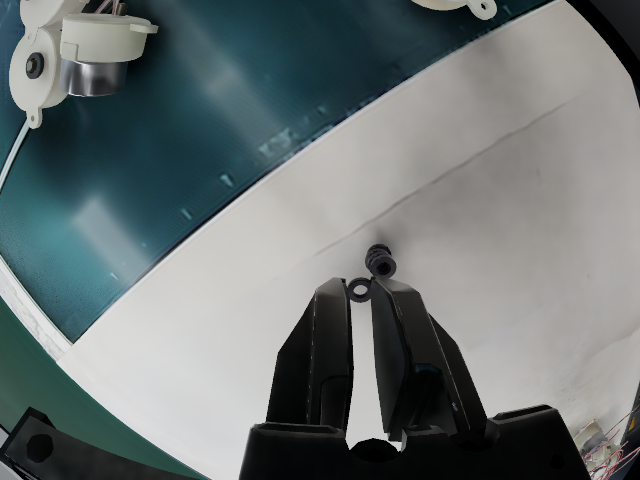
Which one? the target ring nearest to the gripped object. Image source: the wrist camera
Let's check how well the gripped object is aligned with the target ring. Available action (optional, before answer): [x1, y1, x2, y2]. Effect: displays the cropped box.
[300, 210, 430, 340]
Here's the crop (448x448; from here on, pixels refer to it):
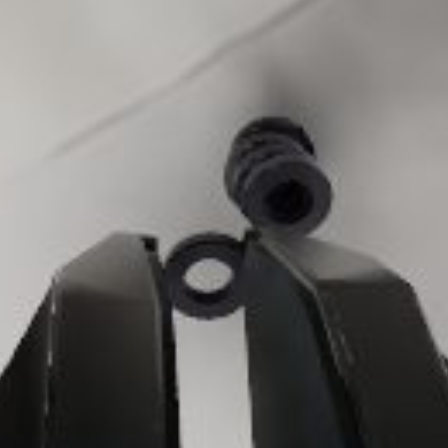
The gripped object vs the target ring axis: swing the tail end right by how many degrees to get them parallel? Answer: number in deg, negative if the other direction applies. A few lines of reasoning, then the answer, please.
Leading end at (207, 270)
10 mm back along its center line: (214, 327)
If it were straight, that would be at (216, 329)
The difference has a component of 1.2 px left
At about 10.72 px/mm, that's 1.2 / 10.72 = 0.1 mm
Its tail end leans asin(0.1 / 10) = 1° that way, so its leading end points right
Final answer: 1
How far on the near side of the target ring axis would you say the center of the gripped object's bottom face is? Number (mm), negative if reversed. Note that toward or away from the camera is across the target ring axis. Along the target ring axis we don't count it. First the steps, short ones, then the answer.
Leading end at (207, 270), target ring at (288, 202)
Gap along the axis ≈ 5.4 mm
Pushed straight on, it lands at (203, 243)
Its miss has a component of 20.4 px to the far side
Scale that way ≈ 8.16 px/mm
Offset = 20.4 / 8.16 = 2.5 mm
Final answer: -2.5
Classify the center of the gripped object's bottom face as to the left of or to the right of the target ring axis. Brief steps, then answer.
Leading end at (207, 270), target ring at (288, 202)
Gap along the axis ≈ 5.4 mm
Pushed straight on, it lands at (203, 243)
Its miss has a component of 91.7 px left
Scale that way ≈ 9.57 px/mm
Offset = 91.7 / 9.57 = 9.6 mm
Final answer: Left
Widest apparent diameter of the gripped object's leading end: 94 px
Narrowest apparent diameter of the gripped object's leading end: 78 px
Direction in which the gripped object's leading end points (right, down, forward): [0.04, -0.40, 0.92]
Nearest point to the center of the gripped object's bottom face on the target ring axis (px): (296, 229)
